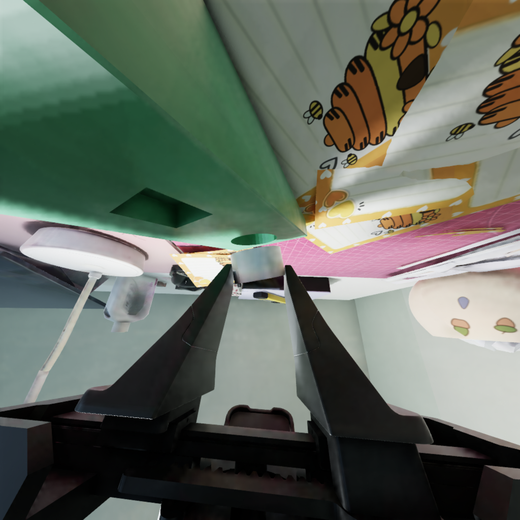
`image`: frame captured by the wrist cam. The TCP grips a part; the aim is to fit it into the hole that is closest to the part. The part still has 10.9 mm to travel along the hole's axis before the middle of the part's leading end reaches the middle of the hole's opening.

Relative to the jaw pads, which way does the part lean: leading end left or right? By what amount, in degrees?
Left, 11°

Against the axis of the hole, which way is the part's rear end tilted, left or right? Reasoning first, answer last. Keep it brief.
Leading end at [255, 252]
10 mm back along its center line: [257, 266]
If it were straight, that would be at [256, 266]
The difference has a component of 1.1 px right
At about 1.47 px/mm, that's 1.1 / 1.47 = 0.7 mm
Its rear end leans asin(0.7 / 10) = 4° that way, so its leading end points left
=> Right

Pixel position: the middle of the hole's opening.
[254, 240]

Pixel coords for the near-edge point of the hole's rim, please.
[253, 234]

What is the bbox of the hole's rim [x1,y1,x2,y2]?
[230, 233, 277, 245]

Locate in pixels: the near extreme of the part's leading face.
[255, 247]

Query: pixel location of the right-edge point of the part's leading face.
[280, 247]

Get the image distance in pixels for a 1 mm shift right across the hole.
1.3

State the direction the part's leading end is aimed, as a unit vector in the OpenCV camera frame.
[-0.18, -0.98, 0.08]

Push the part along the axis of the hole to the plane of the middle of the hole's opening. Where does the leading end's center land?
[253, 236]
